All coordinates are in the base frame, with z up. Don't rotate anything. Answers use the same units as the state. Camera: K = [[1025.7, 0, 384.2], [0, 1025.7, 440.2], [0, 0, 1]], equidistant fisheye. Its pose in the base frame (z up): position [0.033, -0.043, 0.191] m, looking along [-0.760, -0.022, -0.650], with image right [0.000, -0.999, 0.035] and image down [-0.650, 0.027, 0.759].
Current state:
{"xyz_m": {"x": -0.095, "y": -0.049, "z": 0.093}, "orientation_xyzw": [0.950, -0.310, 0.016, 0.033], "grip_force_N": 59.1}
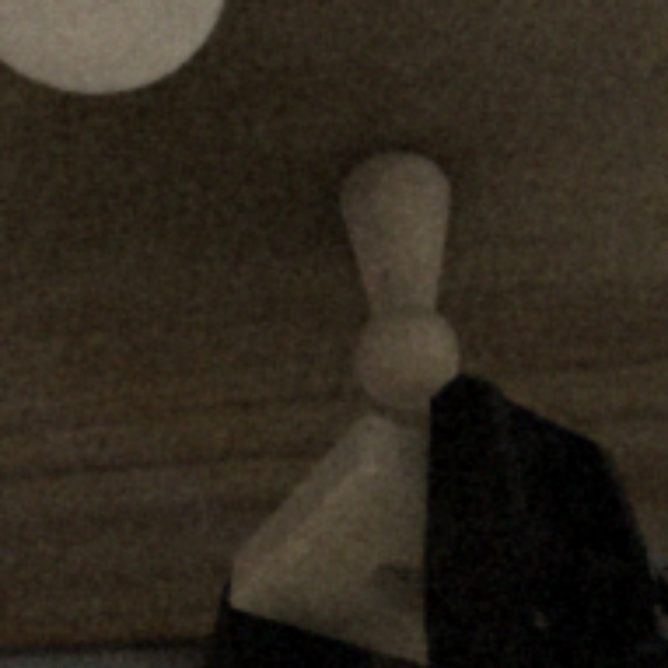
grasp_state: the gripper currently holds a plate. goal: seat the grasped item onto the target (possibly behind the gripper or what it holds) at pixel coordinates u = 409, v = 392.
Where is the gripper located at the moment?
{"x": -0.095, "y": -0.049, "z": 0.093}
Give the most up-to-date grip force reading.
59.1 N
